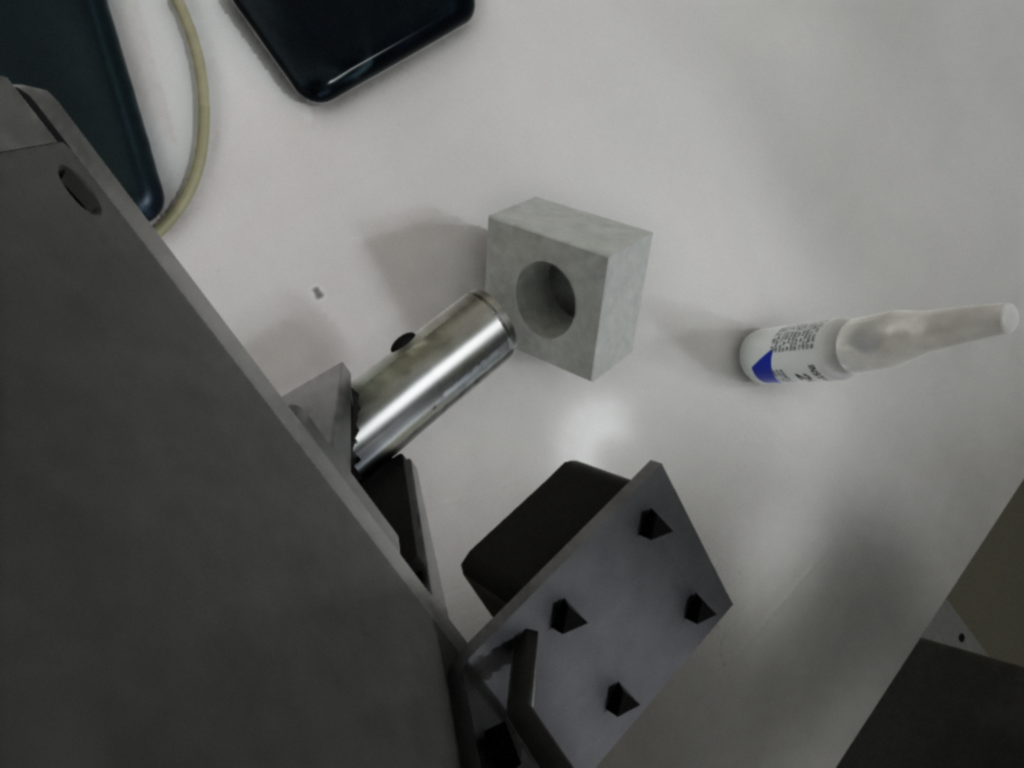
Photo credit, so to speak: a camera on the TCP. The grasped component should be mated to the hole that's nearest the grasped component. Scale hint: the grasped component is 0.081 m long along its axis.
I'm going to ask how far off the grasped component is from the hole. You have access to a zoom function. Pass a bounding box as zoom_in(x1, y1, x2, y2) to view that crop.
zoom_in(280, 160, 580, 460)
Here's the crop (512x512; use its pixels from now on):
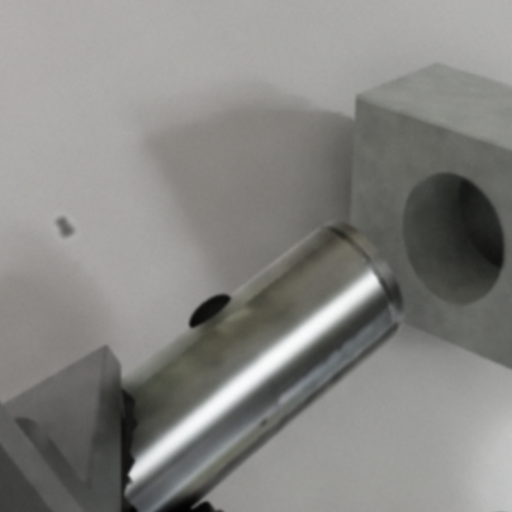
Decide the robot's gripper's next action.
Swing the grasped component's back end 7° toward the top of the picture and 21° nearer to the camera, pivoting on its leading end. Shift the grasped component 2 mm toward the bottom of the picture. Then guide it straight in.
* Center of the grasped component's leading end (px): [364, 279]
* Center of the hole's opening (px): [452, 240]
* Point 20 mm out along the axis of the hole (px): [383, 280]
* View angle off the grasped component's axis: 66°
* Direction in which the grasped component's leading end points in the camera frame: [0.72, -0.58, 0.38]
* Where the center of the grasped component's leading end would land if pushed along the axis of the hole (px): [447, 232]
